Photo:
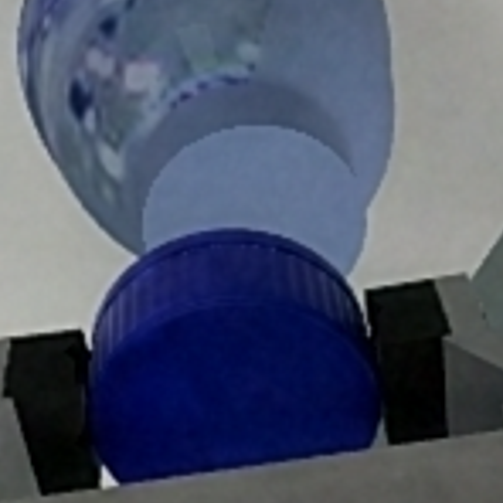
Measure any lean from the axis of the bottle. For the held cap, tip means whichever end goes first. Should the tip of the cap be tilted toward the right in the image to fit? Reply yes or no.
no

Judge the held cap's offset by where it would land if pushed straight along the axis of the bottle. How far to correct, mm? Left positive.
-8.2 mm

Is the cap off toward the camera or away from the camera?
away from the camera

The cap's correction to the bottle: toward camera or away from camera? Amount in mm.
Toward camera, 9.1 mm.

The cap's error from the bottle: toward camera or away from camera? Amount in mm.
Away from camera, 9.1 mm.
